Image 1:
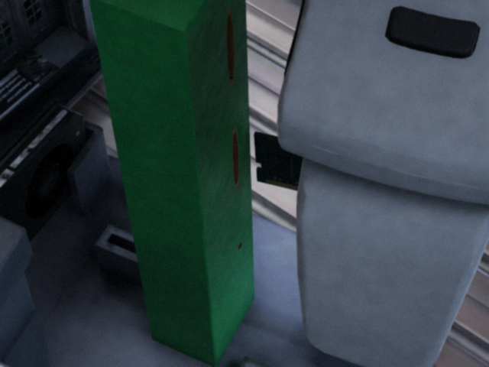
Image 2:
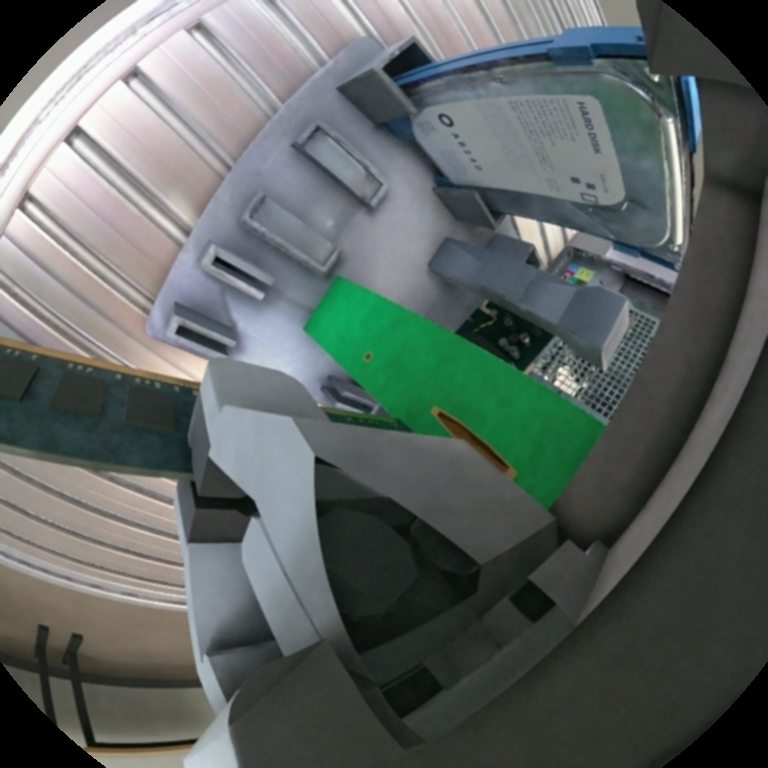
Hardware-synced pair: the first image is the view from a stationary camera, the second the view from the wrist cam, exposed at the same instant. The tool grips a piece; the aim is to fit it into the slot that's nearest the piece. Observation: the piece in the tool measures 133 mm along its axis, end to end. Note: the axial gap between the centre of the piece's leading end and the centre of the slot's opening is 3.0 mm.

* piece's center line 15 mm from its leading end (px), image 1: [293, 166]
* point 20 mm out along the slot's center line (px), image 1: [284, 178]
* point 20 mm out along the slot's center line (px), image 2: [439, 427]
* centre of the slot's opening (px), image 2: [470, 440]
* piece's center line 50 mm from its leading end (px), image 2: [293, 434]

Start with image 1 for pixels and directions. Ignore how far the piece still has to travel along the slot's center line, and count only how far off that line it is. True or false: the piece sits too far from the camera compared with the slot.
True

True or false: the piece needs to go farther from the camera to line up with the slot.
False
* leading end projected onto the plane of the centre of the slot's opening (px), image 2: [430, 447]
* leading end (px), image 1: [255, 156]

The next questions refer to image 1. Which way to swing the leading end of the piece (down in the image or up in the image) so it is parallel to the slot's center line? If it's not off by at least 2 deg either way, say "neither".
up

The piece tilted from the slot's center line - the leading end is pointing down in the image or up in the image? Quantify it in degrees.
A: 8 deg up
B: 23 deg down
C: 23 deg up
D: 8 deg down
D
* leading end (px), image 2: [426, 445]
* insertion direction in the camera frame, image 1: [-0.90, -0.36, 0.26]

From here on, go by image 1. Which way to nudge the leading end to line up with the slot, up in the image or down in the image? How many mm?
down, 3.4 mm

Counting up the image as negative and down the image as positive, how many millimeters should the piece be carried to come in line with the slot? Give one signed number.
+3.4 mm
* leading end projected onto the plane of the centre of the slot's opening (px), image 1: [248, 154]
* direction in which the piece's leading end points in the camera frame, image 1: [-0.95, -0.24, 0.22]

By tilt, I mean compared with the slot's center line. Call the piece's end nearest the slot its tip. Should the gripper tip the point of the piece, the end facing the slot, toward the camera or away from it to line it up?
Away from it

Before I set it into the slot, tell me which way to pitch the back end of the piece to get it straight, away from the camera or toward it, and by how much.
Toward the camera by 2°
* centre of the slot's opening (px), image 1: [235, 158]

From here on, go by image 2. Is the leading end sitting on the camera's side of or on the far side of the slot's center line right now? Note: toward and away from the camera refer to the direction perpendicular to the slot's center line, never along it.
far side

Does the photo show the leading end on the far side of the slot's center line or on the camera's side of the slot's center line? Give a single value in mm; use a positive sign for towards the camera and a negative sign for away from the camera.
-13.4
